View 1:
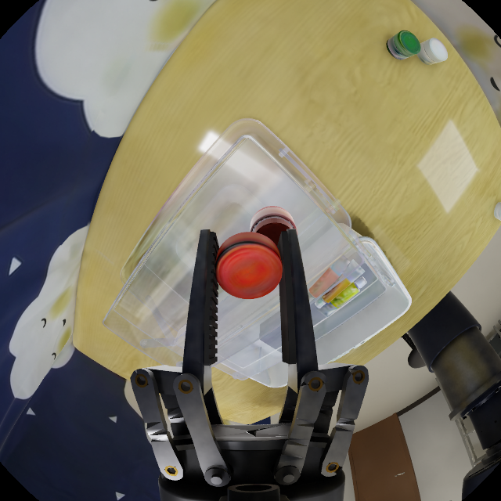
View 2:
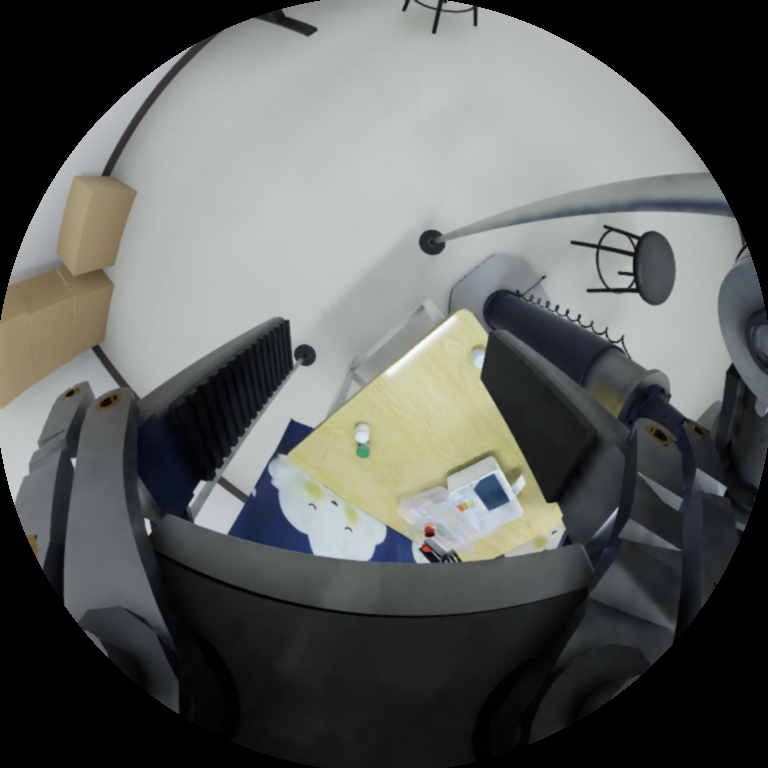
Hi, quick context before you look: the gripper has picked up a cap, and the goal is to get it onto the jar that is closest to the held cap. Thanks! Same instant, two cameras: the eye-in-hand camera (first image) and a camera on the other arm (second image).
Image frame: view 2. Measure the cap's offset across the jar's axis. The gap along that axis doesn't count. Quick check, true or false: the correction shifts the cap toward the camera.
True

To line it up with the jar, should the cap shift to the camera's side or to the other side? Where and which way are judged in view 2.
the camera's side

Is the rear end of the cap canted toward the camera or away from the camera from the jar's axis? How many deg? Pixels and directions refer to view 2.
3 deg toward

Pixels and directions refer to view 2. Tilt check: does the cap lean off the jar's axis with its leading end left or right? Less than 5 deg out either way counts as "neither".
neither
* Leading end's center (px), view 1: (248,261)
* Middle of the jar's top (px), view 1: (274,243)
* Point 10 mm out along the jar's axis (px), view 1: (275,250)
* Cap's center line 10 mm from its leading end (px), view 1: (248,271)
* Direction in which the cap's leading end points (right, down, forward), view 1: [-0.02, -0.45, 0.89]
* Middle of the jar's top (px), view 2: (429,534)
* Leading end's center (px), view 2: (428,545)
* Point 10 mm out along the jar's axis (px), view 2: (430,537)
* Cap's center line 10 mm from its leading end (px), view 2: (428,548)
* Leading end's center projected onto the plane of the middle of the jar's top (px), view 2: (427,537)
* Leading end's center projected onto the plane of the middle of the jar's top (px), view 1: (250,240)

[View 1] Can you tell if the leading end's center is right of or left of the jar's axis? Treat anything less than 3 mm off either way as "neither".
Left

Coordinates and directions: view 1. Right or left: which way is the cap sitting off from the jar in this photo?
left
